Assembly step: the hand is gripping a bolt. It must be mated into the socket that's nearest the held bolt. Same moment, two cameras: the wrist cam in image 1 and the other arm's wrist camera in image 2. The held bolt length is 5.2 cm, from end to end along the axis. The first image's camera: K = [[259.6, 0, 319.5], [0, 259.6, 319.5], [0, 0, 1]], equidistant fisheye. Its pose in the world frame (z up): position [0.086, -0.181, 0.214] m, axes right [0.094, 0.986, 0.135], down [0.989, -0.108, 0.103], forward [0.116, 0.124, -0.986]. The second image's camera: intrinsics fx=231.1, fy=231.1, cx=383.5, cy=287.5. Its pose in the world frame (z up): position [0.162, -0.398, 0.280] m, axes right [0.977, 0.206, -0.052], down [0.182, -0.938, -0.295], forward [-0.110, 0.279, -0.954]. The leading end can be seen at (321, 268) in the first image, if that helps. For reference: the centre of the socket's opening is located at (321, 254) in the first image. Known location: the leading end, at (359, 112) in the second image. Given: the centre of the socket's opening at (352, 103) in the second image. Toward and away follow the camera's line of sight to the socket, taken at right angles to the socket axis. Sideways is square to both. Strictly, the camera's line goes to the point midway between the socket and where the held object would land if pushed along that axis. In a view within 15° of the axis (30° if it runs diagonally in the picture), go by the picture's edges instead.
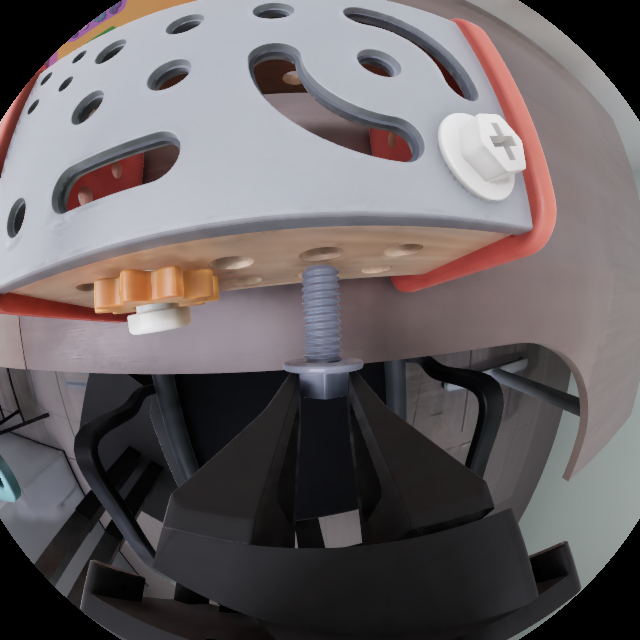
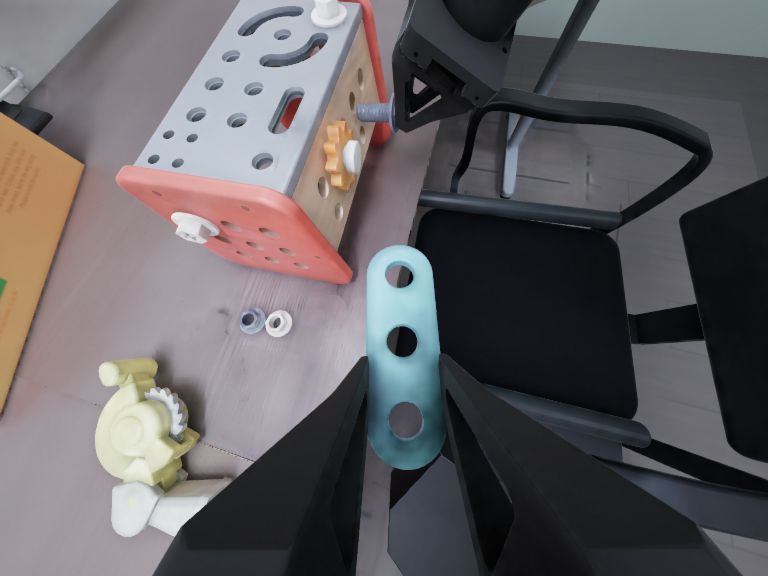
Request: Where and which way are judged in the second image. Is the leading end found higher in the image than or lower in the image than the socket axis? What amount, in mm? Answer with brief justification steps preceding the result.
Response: Leading end at (359, 112), socket at (352, 103)
Gap along the axis ≈ 3.3 mm
Pushed straight in, it lands at (356, 112)
Its miss has a component of 9.6 px down in the image
Scale that way ≈ 1.24 px/mm
Offset = 9.6 / 1.24 = 7.7 mm
=> Lower, 7.7 mm
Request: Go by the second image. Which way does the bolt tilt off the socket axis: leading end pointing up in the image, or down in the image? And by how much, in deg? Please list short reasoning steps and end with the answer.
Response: Leading end at (359, 112)
50 mm back along its center line: (405, 112)
If it were straight, that would be at (406, 108)
The difference has a component of 3.3 px down in the image
At about 1.28 px/mm, that's 3.3 / 1.28 = 2.6 mm
Its tail end leans asin(2.6 / 50) = 3° that way, so its leading end points up in the image
=> Up, 3°
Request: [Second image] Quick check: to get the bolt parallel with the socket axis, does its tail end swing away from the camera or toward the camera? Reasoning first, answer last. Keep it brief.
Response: If it were straight, the bolt would be seen about 68° from end-on
It's seen about 65° from end-on
Its tail end leans 68 - 65 = 3° toward the camera, so its leading end points away from the camera
=> Away
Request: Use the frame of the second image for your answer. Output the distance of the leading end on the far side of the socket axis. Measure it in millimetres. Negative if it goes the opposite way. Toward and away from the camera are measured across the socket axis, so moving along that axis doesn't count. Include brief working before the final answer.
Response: The second image: leading end at (359, 112), socket at (352, 103)
The first image: leading end at (321, 268), socket at (321, 254)
Let g be the gap along the axis, d the offset away from the second image's camera, and s the offset downward in the second image
s ≈ 7.7 mm
In the second image it looks 5.3 mm out along the axis: 0.92 g + 0.38 d - 0.01 s = 5.3
In the first image it looks -0.8 mm across the axis (right is positive): 0.74 d - 0.68 s = -0.8
Solving: g = 3.4 mm, d = 6.0 mm
=> 6.0
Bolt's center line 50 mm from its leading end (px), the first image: (324, 388)
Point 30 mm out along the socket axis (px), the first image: (330, 331)
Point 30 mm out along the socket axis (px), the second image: (381, 100)
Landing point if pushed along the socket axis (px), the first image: (320, 260)
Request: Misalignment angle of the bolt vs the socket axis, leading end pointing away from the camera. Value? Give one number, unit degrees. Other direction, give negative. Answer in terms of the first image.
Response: 0
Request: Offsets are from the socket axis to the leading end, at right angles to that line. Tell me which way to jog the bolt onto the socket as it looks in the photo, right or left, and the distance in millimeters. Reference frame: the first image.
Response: Right, 0.7 millimeters
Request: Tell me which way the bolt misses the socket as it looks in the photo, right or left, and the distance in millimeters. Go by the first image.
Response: Left, 0.7 millimeters
